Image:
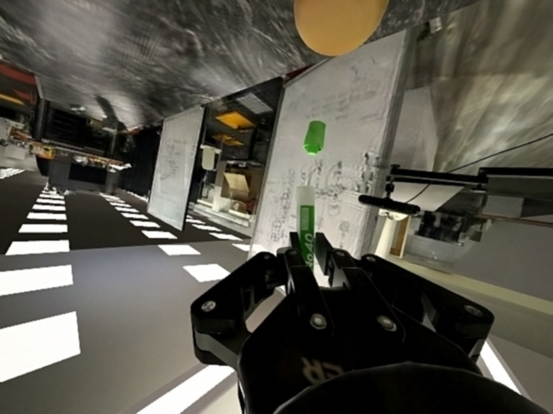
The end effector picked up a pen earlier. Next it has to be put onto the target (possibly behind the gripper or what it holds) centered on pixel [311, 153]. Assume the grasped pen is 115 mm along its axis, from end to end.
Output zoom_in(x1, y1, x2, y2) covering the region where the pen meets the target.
zoom_in(250, 130, 350, 230)
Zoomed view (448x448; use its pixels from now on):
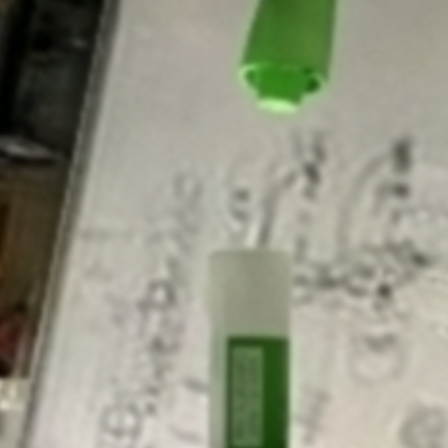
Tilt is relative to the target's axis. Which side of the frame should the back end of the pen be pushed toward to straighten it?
Left
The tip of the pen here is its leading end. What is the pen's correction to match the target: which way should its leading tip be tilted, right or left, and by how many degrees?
Right, 10 degrees
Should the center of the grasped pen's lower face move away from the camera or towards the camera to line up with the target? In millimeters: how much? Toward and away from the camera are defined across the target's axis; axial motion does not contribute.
Can't tell exactly from this view: probably between 9.0 mm towards and 3.0 mm away. I'd look again from closer, or from another side.
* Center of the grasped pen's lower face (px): (250, 255)
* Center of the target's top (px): (277, 106)
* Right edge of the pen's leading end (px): (293, 255)
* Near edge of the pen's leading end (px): (251, 247)
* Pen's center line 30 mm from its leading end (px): (248, 393)
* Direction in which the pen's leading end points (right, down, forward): [0.02, -1.00, 0.06]
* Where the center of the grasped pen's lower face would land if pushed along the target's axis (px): (280, 110)
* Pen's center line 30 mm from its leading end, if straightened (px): (223, 390)
